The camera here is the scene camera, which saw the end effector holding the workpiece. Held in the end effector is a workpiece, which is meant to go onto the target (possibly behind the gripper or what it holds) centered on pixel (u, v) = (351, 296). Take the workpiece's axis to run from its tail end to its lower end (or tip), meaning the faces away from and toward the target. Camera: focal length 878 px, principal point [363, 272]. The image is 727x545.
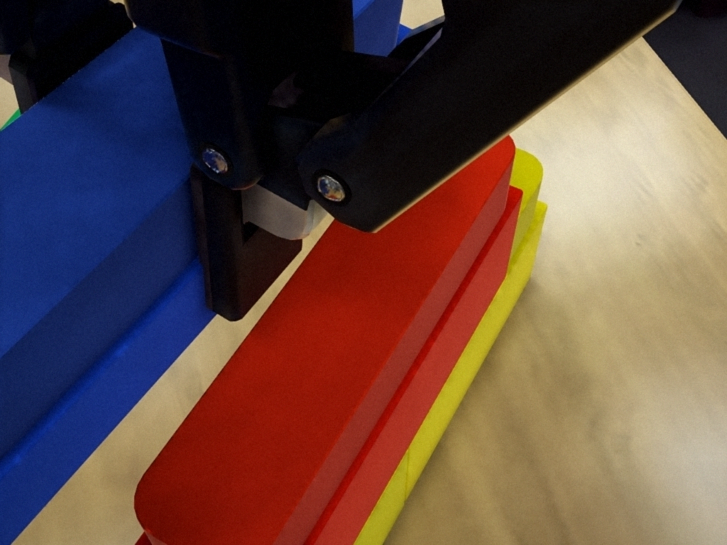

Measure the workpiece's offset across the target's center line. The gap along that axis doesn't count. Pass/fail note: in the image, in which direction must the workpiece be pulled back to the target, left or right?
Right
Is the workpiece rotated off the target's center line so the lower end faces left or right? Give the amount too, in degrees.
Left, 6°
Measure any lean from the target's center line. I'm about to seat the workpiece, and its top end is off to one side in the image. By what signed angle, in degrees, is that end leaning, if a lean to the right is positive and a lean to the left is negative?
6°
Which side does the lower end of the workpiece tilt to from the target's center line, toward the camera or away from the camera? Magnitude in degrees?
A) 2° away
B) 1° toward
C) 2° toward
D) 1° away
A
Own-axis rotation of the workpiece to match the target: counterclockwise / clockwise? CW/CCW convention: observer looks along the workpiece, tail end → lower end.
Counterclockwise
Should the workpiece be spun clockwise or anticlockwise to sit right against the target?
anticlockwise
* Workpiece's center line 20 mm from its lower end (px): [169, 178]
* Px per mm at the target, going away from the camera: 3.9
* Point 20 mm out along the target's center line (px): [349, 236]
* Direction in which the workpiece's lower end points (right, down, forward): [-0.10, 0.58, 0.81]
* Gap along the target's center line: 18.1 mm
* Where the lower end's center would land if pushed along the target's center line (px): [193, 299]
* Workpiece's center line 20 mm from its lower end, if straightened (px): [157, 176]
